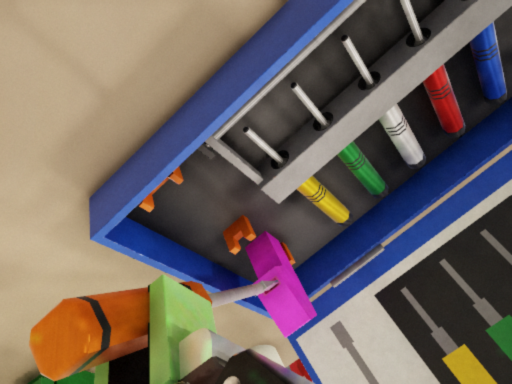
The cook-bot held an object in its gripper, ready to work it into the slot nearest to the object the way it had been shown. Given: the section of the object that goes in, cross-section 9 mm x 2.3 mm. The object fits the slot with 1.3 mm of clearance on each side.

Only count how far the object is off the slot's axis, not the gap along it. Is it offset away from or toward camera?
Toward
